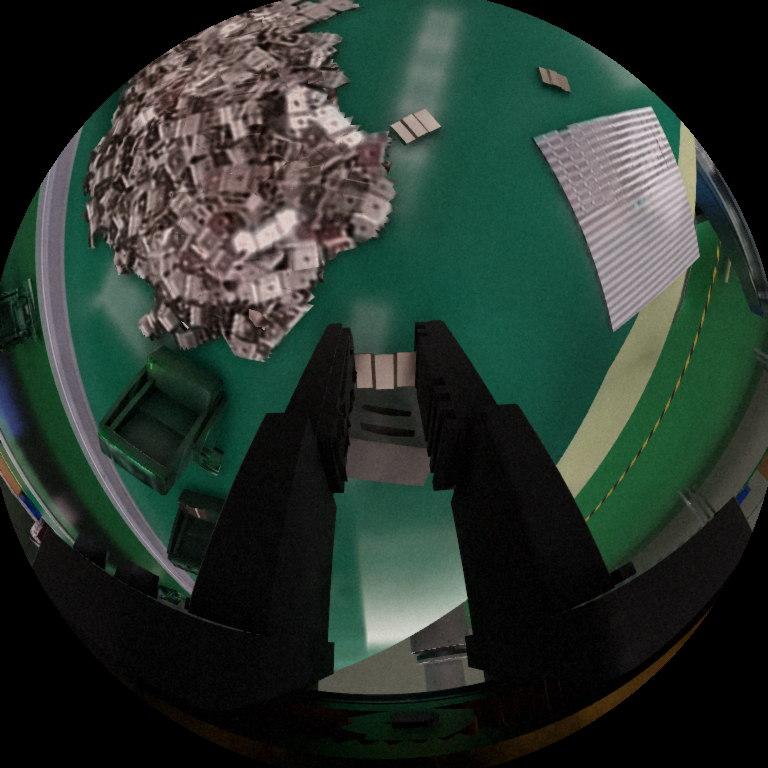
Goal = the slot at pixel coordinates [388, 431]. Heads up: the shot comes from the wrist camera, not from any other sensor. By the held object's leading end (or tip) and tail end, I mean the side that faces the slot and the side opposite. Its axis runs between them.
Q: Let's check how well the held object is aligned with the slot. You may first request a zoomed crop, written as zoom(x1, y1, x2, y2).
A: zoom(310, 340, 470, 500)
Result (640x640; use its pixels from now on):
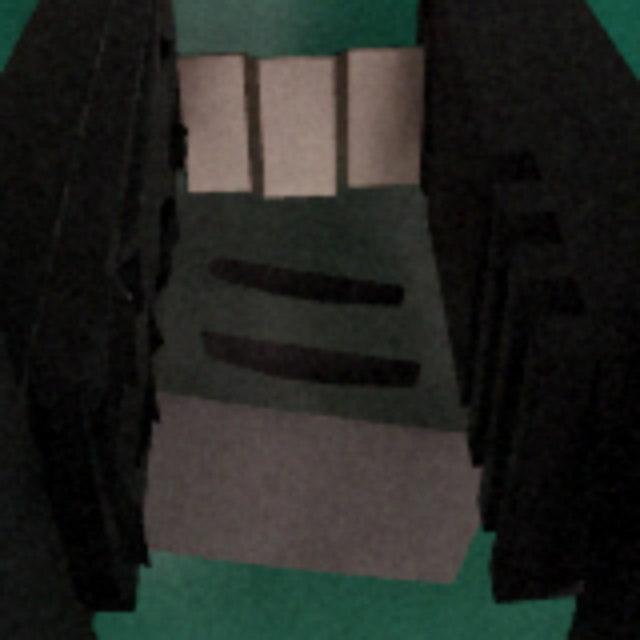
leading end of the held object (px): (310, 183)
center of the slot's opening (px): (313, 364)
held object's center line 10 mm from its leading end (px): (307, 50)
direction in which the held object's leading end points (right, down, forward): [0.03, 0.83, 0.55]
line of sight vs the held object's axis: 55.9 deg
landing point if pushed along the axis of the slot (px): (256, 405)
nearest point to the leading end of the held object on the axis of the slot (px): (370, 153)

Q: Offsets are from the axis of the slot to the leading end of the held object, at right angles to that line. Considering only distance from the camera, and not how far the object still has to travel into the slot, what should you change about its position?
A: Move it farther from the camera

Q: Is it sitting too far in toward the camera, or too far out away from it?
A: Too far in toward the camera

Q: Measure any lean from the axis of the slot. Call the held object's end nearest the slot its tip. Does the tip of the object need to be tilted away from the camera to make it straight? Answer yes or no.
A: no

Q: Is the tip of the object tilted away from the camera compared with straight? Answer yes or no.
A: yes
